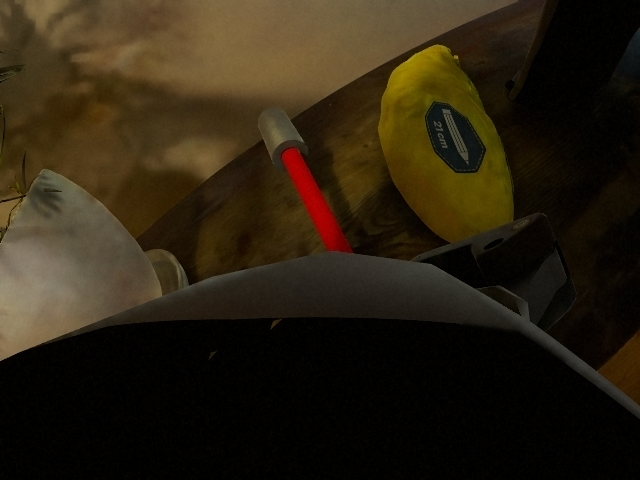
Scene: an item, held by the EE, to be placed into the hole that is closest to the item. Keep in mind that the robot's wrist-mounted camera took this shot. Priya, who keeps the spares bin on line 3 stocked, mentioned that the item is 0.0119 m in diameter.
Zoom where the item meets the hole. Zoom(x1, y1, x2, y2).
zoom(240, 100, 340, 200)
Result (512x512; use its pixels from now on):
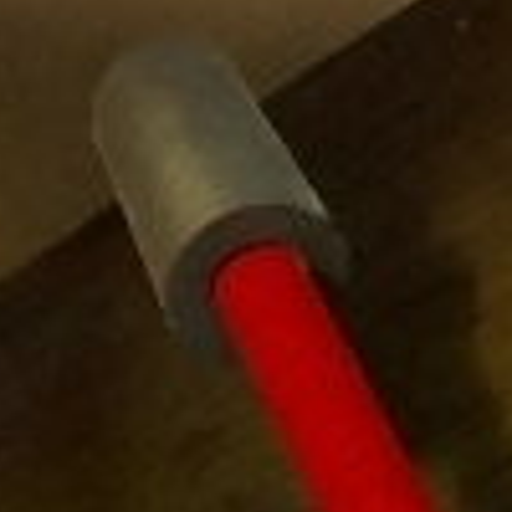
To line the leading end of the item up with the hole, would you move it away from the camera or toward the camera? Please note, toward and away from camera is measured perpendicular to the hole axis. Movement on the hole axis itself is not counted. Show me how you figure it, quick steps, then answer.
Leading end at x=251, y=269, hole at x=259, y=287
Gap along the axis ≈ 2.4 mm
Pushed straight in, it lands at x=246, y=260
Its miss has a component of 29.8 px toward the camera
Scale that way ≈ 6.51 px/mm
Offset = 29.8 / 6.51 = 4.6 mm
=> away
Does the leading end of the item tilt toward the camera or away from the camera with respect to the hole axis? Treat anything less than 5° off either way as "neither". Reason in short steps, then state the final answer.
If it were straight, the item would be seen about 32° from end-on
It's seen about 53° from end-on
Its back end leans 53 - 32 = 21° away from the camera, so its leading end points toward the camera
=> toward
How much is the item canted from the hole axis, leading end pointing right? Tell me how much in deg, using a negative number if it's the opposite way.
0
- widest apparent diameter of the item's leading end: 88 px
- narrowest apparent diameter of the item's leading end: 52 px
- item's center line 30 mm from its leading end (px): x=346, y=451
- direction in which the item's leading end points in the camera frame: [-0.42, -0.84, 0.34]
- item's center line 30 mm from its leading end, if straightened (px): x=315, y=395
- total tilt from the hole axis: 21°
